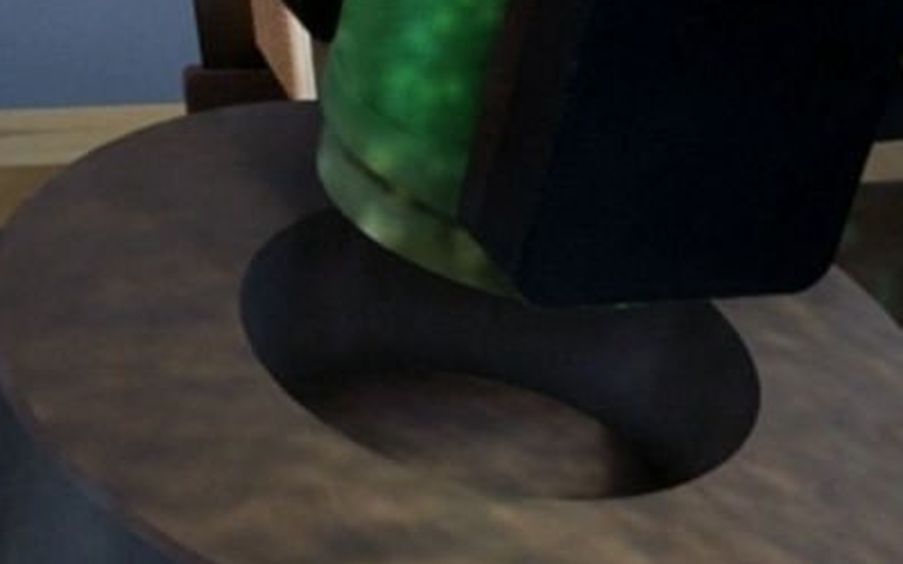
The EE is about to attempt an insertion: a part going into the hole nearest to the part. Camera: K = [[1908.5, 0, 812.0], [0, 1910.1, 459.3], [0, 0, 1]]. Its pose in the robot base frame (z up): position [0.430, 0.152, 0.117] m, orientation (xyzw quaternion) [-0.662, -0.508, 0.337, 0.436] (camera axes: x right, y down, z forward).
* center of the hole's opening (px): (509, 334)
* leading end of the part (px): (518, 201)
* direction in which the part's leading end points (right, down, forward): [-0.31, 0.80, 0.52]
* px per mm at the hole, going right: 17.2
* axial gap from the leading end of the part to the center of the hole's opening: 2.9 mm
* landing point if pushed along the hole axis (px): (508, 240)

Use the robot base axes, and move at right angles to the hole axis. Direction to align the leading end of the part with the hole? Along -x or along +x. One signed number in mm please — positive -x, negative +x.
-10.6

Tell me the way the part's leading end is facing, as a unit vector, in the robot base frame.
[-0.24, -0.26, -0.94]

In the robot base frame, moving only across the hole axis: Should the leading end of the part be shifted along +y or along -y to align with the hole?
-y

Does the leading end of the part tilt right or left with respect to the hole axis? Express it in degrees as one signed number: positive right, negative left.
-1

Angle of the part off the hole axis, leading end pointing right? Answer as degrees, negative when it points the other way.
-1

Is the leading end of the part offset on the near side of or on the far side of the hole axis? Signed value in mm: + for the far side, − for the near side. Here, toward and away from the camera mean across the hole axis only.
10.9

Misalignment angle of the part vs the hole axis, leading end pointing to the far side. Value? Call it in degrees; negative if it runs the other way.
-1

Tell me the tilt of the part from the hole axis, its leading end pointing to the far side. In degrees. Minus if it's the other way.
-1

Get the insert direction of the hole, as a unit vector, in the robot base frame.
[-0.26, -0.24, -0.94]

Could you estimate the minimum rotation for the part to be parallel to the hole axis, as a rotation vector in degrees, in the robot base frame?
[1, 1, -1]
